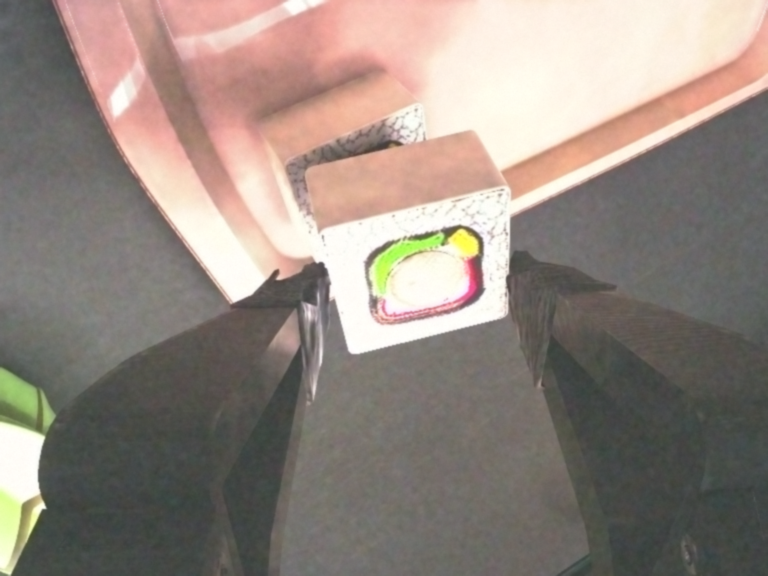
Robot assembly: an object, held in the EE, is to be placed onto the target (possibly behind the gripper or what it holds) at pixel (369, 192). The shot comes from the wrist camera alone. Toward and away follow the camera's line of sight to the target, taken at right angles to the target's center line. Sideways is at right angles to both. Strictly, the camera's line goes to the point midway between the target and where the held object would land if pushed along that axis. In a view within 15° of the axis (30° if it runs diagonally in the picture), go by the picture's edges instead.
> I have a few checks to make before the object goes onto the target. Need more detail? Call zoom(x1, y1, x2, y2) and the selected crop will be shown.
zoom(150, 10, 540, 400)
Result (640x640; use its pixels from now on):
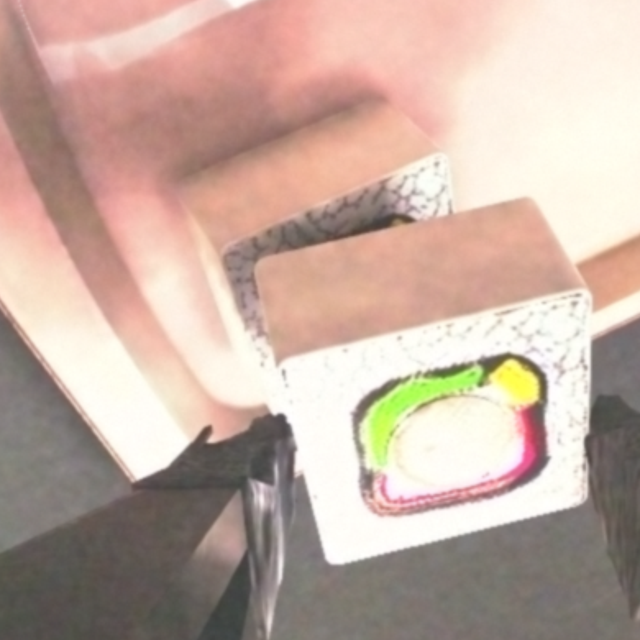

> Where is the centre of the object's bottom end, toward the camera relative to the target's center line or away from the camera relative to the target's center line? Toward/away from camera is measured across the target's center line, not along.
toward

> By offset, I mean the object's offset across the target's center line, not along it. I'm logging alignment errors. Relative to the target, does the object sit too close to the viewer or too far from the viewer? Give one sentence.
It sits too close to the viewer.

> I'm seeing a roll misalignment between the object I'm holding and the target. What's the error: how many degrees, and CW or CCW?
3° CW

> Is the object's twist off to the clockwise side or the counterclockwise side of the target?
clockwise

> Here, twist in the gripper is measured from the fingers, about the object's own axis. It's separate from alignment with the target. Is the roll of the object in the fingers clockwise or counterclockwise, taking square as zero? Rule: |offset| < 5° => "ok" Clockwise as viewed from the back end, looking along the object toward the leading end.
counterclockwise

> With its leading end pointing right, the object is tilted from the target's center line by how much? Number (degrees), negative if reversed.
+12

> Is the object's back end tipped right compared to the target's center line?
no

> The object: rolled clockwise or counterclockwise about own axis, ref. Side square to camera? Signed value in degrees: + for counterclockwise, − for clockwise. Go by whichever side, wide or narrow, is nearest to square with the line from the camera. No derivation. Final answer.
-10

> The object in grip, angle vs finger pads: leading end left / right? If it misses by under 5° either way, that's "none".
left
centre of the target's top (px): [360, 299]
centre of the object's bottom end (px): [409, 337]
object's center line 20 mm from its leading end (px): [446, 435]
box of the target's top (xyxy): [216, 148, 477, 432]
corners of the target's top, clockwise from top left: [216, 250], [450, 148], [477, 339], [280, 432]
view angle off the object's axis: 41°
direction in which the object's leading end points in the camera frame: [-0.21, -0.69, 0.69]
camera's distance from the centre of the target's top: 16.9 cm
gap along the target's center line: 19 mm
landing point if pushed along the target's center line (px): [351, 266]
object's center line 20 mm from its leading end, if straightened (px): [481, 425]
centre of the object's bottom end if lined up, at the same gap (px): [417, 371]
